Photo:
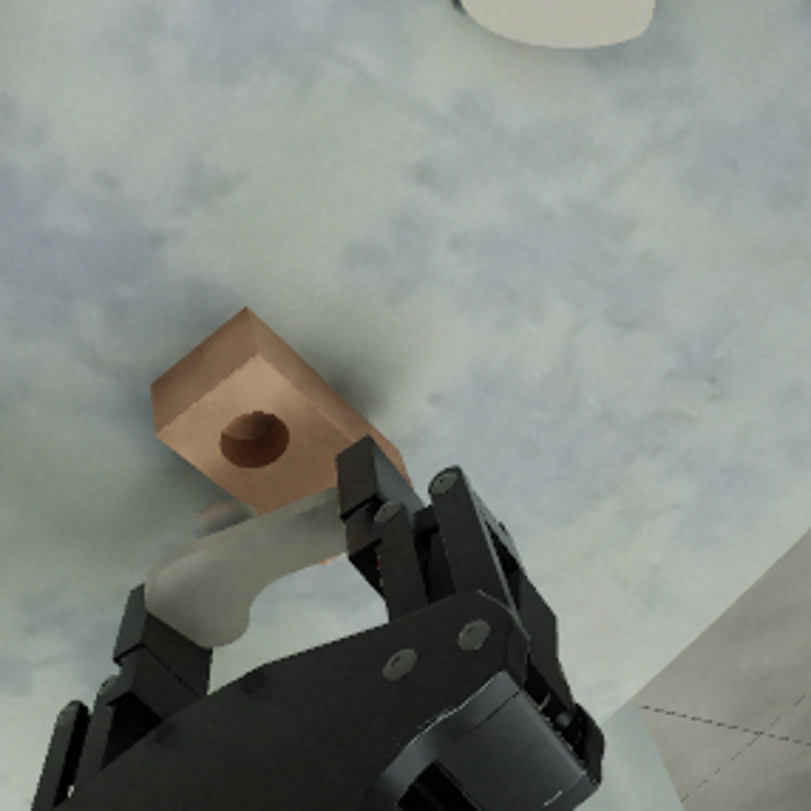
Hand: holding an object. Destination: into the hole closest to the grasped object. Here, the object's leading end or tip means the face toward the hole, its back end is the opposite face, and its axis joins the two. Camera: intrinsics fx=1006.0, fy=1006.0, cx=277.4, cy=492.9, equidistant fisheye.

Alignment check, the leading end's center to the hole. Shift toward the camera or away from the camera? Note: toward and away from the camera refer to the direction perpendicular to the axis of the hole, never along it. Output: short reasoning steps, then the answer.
Leading end at [224, 514], hole at [254, 440]
Gap along the axis ≈ 16.3 mm
Pushed straight in, it lands at [215, 459]
Its miss has a component of 11.2 px away from the camera
Scale that way ≈ 3.9 px/mm
Offset = 11.2 / 3.9 = 2.9 mm
=> Toward
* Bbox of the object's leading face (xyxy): [195, 493, 252, 535]
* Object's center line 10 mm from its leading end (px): [231, 552]
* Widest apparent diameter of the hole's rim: 71 px
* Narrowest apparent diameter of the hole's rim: 55 px
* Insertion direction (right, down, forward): [-0.15, -0.65, 0.74]
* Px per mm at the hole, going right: 5.1
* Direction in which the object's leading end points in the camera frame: [-0.16, -0.66, 0.73]
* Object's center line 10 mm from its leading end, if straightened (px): [230, 552]
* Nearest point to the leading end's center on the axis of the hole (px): [266, 495]
